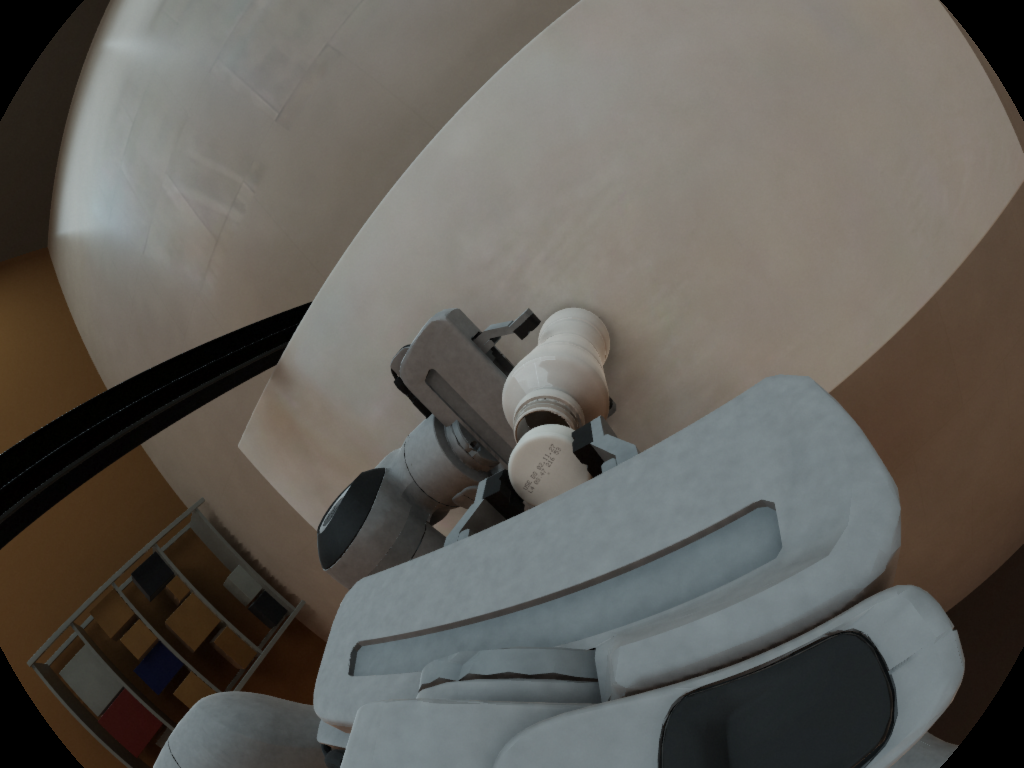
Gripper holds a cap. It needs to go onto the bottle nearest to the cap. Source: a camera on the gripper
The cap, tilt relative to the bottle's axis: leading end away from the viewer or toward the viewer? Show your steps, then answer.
If it were straight, the cap would be seen about 35° from end-on
It's seen about 25° from end-on
Its back end leans 35 - 25 = 10° toward the viewer, so its leading end points away from the viewer
Answer: Away
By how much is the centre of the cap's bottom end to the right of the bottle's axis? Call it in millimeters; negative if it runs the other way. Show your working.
Leading end at [553, 463], bottle at [544, 436]
Gap along the axis ≈ 24.8 mm
Pushed straight on, it lands at [560, 436]
Its miss has a component of 15.9 px to the right
Scale that way ≈ 1.91 px/mm
Offset = 15.9 / 1.91 = 8.3 mm
Answer: 8.3
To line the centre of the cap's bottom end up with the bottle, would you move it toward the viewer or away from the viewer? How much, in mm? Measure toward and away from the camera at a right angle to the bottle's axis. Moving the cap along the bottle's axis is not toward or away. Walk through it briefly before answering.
Leading end at [553, 463], bottle at [544, 436]
Gap along the axis ≈ 24.8 mm
Pushed straight on, it lands at [560, 436]
Its miss has a component of 4.9 px toward the viewer
Scale that way ≈ 1.63 px/mm
Offset = 4.9 / 1.63 = 3.0 mm
Answer: Away, 3.0 mm
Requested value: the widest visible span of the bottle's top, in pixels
63 px
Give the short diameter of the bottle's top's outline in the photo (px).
53 px
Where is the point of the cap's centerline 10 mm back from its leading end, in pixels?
[550, 471]
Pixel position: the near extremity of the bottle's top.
[551, 409]
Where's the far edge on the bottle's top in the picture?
[537, 461]
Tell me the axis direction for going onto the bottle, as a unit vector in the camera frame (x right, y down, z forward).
[0.23, -0.38, 0.89]
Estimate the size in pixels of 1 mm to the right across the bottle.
1.9
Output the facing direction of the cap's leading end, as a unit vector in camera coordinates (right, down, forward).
[0.26, -0.20, 0.94]
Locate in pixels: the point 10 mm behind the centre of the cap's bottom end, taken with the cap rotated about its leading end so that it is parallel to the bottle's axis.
[550, 475]
